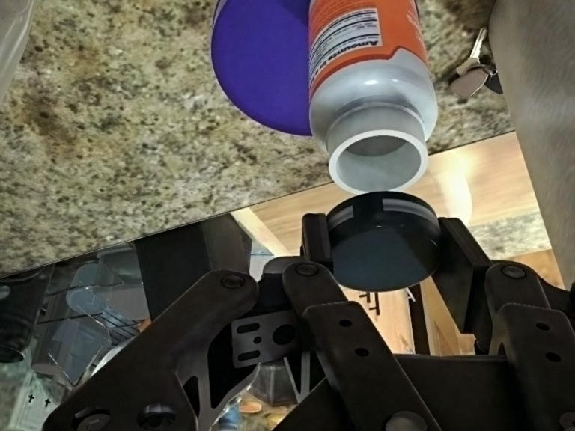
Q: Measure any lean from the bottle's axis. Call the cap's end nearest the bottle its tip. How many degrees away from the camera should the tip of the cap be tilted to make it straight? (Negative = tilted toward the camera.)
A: -2°
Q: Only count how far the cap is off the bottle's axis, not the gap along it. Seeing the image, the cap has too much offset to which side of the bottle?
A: The left
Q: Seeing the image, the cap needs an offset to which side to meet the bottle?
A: The right
